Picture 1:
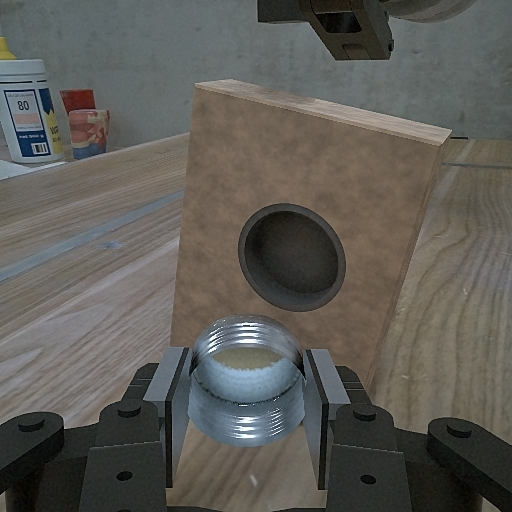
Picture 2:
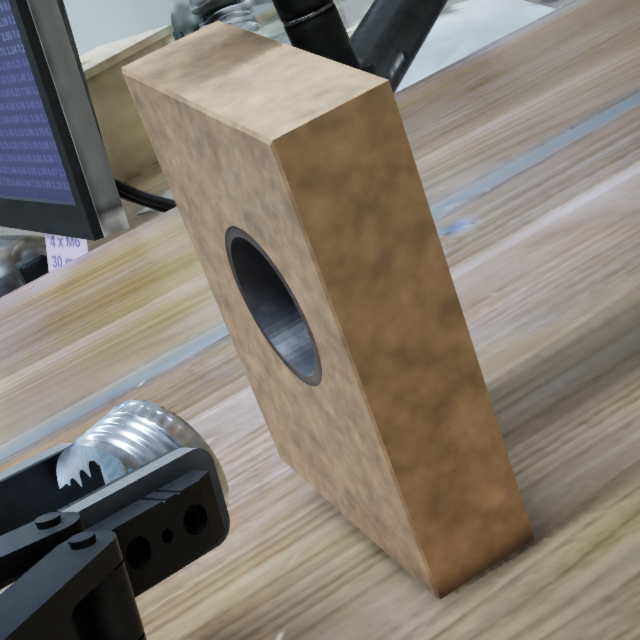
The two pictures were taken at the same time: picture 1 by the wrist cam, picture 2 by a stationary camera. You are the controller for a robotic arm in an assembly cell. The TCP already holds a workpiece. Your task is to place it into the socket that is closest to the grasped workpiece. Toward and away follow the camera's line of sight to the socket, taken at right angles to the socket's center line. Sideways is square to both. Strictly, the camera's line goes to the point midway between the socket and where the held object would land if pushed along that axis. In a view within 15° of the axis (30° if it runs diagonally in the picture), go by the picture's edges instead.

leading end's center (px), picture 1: (247, 360)
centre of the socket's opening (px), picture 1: (289, 259)
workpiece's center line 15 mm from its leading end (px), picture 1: (246, 391)
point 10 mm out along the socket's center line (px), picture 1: (278, 269)
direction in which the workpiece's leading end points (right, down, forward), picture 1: [-0.01, -0.41, 0.91]
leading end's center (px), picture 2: (169, 461)
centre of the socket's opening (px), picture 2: (272, 307)
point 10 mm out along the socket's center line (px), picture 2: (235, 327)
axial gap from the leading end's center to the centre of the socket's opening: 37.5 mm
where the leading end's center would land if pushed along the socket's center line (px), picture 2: (307, 381)
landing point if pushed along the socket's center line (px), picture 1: (291, 309)
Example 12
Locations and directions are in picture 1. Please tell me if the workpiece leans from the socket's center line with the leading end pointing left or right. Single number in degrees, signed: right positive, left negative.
-22
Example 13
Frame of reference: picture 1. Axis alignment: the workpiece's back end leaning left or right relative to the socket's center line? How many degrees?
right, 22°
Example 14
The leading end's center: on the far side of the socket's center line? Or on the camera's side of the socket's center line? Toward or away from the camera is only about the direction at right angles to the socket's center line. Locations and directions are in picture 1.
far side
